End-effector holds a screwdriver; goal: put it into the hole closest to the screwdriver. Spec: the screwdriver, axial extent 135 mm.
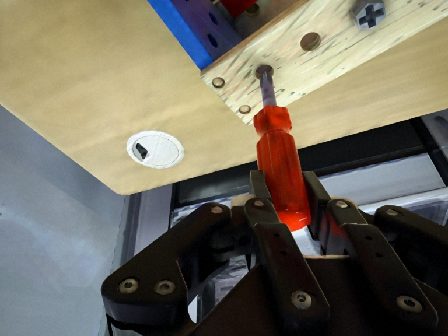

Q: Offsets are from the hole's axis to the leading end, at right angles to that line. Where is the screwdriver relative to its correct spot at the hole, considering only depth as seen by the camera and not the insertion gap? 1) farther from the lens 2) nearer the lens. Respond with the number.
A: 2
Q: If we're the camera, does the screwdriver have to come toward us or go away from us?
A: away from us
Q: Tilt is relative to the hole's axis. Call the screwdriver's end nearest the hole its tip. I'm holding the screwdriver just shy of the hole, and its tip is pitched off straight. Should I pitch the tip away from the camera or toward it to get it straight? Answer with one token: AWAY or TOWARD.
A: TOWARD
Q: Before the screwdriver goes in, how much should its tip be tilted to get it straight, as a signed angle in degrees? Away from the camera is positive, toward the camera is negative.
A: -3°
